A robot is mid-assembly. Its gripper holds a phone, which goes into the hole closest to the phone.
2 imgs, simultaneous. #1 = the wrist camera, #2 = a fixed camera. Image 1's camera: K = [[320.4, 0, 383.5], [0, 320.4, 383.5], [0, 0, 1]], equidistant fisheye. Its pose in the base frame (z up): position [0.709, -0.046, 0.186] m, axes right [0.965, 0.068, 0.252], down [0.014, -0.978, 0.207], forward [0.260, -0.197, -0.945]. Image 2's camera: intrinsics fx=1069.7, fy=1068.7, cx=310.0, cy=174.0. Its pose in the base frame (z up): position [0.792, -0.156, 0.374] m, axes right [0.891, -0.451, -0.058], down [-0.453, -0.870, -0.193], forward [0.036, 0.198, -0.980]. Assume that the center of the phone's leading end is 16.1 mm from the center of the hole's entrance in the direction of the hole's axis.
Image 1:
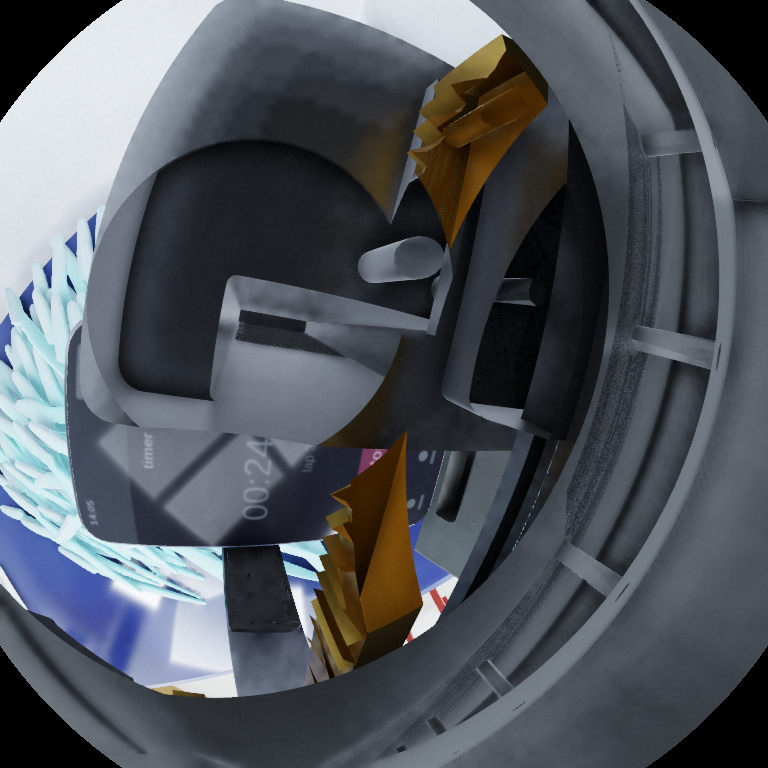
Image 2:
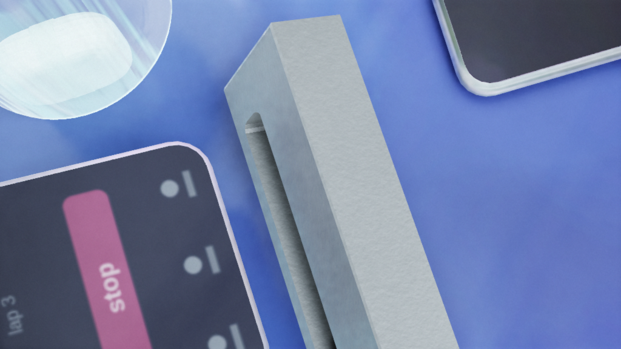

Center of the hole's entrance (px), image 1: [464, 449]
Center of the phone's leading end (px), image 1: [440, 450]
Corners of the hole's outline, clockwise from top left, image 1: [471, 367], [495, 373], [453, 524], [434, 513]
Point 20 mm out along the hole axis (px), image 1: [441, 453]
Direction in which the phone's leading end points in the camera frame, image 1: [0.83, 0.10, 0.55]
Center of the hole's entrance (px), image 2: [290, 240]
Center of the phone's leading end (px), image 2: [238, 255]
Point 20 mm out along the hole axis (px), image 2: [230, 253]
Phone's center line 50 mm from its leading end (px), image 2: [72, 302]
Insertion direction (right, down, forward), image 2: [0.87, -0.17, 0.46]
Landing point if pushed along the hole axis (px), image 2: [286, 245]
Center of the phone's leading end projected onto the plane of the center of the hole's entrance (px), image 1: [458, 447]

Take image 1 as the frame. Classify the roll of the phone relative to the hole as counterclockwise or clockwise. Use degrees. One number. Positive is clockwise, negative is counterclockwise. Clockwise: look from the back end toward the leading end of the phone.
0

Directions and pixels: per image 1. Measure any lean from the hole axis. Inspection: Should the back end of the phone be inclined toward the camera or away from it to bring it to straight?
The back end should be inclined 10° toward the camera.

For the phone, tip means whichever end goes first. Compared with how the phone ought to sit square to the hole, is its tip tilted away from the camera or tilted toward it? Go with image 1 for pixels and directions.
Toward it

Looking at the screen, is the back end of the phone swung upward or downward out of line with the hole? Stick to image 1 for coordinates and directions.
upward

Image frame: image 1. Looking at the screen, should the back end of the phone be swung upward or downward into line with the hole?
downward

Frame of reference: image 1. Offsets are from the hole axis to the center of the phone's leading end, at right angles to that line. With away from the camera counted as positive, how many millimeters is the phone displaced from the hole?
3.3 mm

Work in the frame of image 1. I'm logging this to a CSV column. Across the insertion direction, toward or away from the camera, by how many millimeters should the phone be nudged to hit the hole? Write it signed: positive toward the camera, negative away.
3.3
